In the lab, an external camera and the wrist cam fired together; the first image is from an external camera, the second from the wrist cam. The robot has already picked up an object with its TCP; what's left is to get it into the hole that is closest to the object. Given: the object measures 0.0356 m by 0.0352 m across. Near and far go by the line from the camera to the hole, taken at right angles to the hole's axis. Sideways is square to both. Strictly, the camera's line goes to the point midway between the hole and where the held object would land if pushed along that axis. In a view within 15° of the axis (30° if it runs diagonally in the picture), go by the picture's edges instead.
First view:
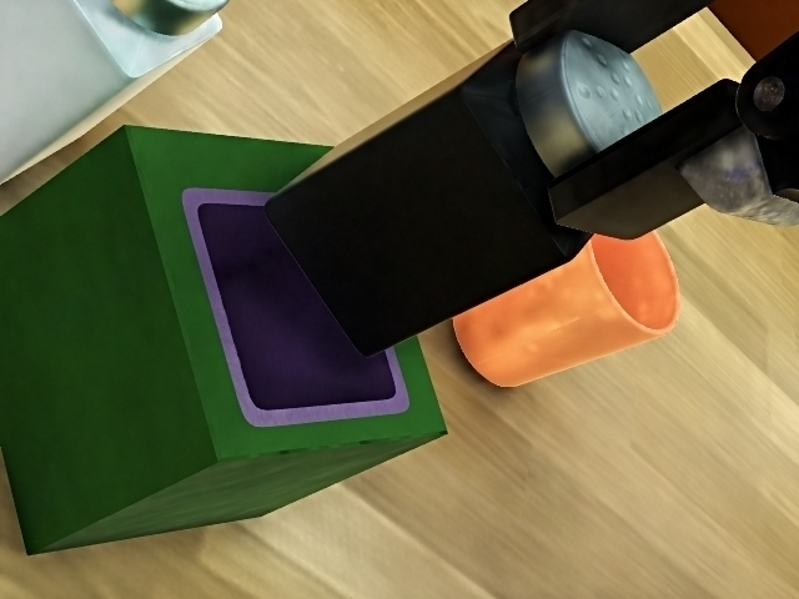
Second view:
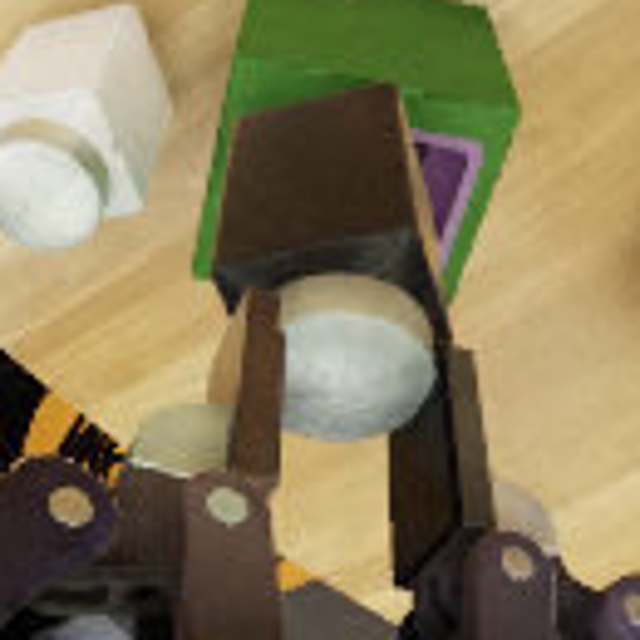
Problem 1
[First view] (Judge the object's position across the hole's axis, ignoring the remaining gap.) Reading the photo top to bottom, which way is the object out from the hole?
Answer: Toward the top
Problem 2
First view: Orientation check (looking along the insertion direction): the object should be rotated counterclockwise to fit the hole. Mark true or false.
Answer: False
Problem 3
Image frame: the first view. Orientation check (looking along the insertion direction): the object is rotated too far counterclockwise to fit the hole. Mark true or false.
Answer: True
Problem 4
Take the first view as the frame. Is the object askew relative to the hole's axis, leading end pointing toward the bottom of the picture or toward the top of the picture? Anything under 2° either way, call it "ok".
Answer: ok
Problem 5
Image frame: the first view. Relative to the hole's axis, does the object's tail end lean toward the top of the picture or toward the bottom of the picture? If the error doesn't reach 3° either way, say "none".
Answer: none
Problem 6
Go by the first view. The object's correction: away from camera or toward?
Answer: Toward the camera.
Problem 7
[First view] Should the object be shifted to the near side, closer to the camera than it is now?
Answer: Yes
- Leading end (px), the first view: [351, 248]
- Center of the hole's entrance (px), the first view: [300, 303]
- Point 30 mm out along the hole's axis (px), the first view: [413, 240]
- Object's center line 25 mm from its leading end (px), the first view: [445, 197]
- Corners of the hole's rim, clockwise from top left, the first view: [193, 202], [340, 210], [399, 398], [253, 411]
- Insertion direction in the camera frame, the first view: [-0.71, 0.38, 0.60]
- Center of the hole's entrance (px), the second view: [361, 208]
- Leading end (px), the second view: [333, 164]
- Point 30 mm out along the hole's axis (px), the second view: [365, 292]
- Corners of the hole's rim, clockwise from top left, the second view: [292, 116], [472, 152], [424, 287], [258, 258]
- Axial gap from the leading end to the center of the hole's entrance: 5 mm
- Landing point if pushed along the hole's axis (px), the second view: [334, 151]
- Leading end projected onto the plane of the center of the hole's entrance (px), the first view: [333, 258]
